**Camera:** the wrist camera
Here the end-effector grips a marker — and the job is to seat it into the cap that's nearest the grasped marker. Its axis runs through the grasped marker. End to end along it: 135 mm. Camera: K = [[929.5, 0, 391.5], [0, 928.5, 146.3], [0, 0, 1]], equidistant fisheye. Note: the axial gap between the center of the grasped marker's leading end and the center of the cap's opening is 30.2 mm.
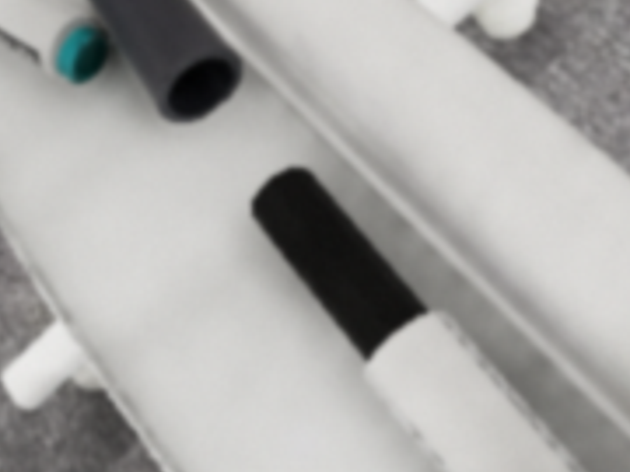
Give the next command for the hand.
Move the marker 2 mm towards the camera. Then push it straight in.
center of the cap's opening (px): x=200, y=85
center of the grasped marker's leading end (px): x=280, y=192
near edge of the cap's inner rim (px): x=186, y=66
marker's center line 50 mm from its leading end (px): x=447, y=395
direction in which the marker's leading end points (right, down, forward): [-0.60, -0.65, 0.46]
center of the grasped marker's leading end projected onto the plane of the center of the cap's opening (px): x=203, y=89
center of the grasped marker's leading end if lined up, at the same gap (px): x=277, y=189
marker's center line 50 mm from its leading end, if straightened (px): x=441, y=400
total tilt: 1 degree
